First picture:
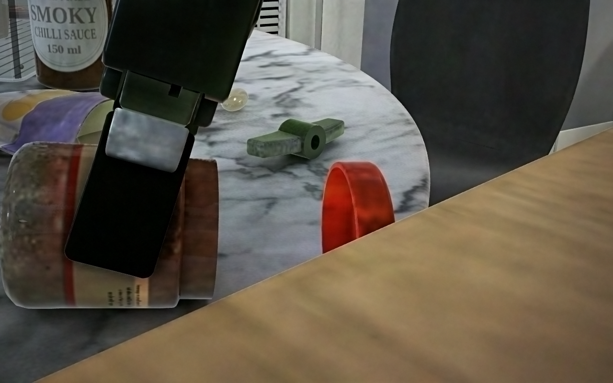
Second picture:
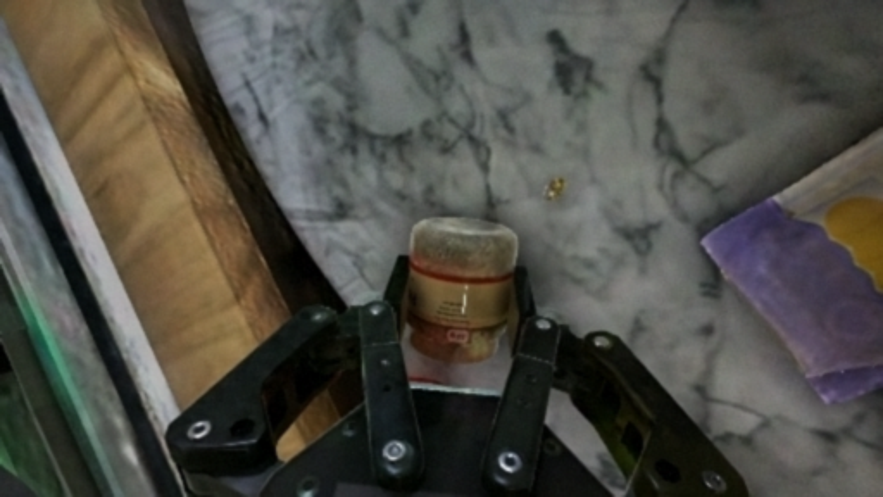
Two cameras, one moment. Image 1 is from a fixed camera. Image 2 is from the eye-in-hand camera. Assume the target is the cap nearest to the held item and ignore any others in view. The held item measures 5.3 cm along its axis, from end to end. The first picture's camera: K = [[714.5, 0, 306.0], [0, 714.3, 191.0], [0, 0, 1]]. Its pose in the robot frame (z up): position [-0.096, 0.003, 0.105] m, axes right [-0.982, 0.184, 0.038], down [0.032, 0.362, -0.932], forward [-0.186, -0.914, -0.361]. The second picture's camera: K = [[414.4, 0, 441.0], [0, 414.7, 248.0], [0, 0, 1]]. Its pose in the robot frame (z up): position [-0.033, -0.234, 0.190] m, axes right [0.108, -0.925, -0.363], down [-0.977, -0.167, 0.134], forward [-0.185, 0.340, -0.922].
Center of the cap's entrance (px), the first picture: (337, 240)
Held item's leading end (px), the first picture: (212, 228)
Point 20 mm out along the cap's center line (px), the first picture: (265, 243)
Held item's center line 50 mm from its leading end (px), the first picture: (25, 225)
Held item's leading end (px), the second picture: (453, 340)
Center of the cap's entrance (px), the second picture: (416, 399)
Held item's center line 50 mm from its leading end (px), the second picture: (465, 232)
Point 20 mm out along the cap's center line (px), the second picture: (420, 360)
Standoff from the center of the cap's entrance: 32.9 mm
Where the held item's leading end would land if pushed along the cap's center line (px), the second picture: (445, 406)
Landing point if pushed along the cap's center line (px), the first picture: (326, 225)

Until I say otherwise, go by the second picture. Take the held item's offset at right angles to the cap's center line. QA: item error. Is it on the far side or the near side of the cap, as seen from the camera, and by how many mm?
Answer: Near side, 3.1 mm

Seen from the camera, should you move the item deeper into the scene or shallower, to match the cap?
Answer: Deeper

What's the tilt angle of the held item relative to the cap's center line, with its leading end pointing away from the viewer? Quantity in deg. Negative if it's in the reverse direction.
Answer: 3

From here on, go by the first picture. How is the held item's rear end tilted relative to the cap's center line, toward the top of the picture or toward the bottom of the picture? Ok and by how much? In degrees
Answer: Up, 3 deg

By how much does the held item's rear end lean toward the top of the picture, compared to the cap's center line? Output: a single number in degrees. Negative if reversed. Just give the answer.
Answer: 3
